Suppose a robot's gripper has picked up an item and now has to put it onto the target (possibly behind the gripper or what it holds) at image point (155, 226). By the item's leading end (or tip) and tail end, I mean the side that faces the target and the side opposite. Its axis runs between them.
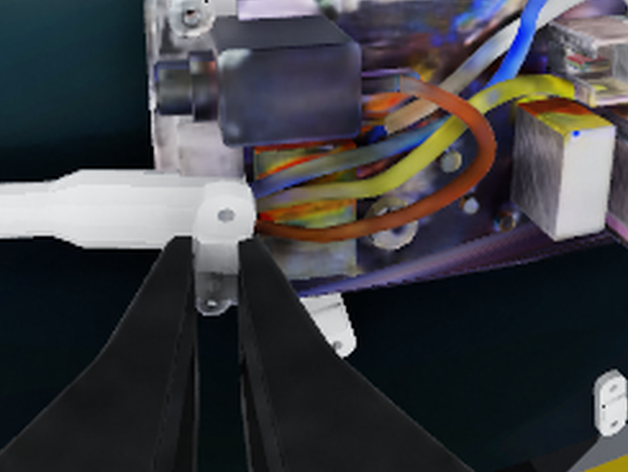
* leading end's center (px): [219, 237]
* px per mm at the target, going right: 6.8
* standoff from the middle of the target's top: 5.2 mm
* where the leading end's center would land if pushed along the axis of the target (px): [216, 221]

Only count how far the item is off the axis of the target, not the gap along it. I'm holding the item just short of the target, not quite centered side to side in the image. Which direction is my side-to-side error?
Rightward.

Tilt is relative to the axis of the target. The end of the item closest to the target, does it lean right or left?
It leans right.

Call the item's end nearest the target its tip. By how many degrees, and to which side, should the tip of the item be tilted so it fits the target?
6° to the left

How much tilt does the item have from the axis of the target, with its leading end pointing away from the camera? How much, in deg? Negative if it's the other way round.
-16

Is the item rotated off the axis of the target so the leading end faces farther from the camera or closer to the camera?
closer
